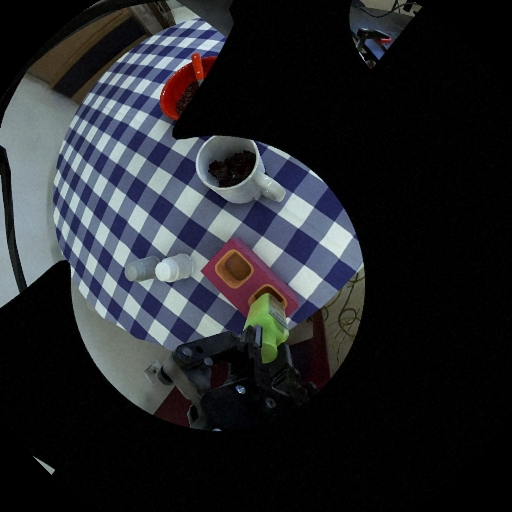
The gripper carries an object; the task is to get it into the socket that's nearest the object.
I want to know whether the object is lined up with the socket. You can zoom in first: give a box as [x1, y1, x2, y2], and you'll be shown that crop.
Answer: [230, 270, 330, 370]
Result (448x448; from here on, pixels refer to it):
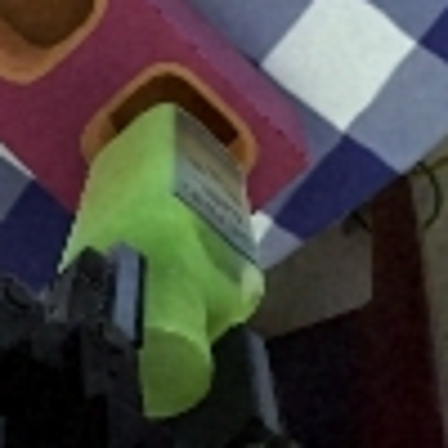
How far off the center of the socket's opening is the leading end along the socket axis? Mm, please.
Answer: Can't tell exactly from this far: roughly 0 to 30 mm. A closer look would help.
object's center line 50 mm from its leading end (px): (163, 242)
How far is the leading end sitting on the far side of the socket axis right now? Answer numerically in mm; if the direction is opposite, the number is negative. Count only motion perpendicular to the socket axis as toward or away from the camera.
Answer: 7
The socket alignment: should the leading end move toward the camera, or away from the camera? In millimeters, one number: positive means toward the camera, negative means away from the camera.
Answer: 7
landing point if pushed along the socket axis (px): (167, 170)
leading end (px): (166, 174)
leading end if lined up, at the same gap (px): (168, 151)
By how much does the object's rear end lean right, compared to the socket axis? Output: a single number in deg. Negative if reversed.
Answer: 3.9
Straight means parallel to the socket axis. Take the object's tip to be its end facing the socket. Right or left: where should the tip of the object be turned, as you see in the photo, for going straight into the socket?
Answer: right
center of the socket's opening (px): (168, 148)
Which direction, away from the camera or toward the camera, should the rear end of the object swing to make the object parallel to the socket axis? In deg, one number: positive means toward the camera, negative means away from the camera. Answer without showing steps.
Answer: 0.5
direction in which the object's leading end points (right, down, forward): [0.06, -0.11, 0.99]
